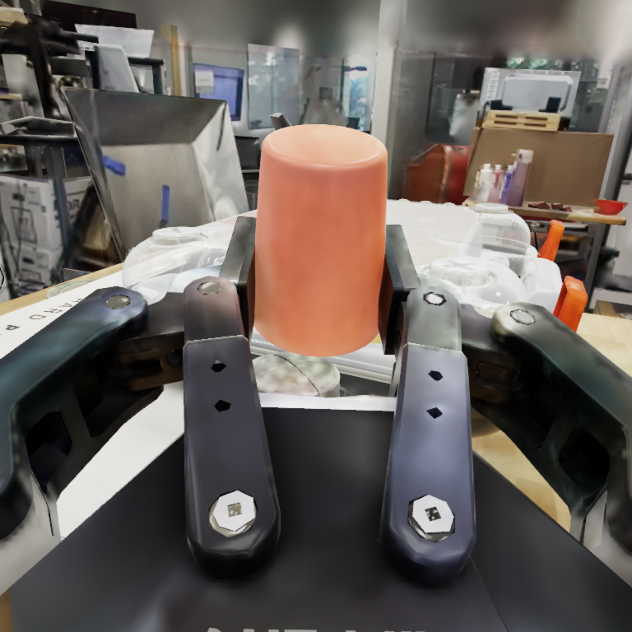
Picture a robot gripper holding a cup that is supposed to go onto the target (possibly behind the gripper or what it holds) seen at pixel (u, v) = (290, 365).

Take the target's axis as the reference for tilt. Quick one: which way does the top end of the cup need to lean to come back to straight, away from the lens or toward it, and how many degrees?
Away from the lens, 17°

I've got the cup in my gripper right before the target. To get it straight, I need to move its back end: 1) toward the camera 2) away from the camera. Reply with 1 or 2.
2

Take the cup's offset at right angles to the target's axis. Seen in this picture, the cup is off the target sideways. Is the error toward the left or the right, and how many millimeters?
Toward the right, 7.3 mm

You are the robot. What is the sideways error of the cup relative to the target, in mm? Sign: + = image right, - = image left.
+7.3 mm

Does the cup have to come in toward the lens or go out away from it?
in

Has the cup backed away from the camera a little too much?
Yes
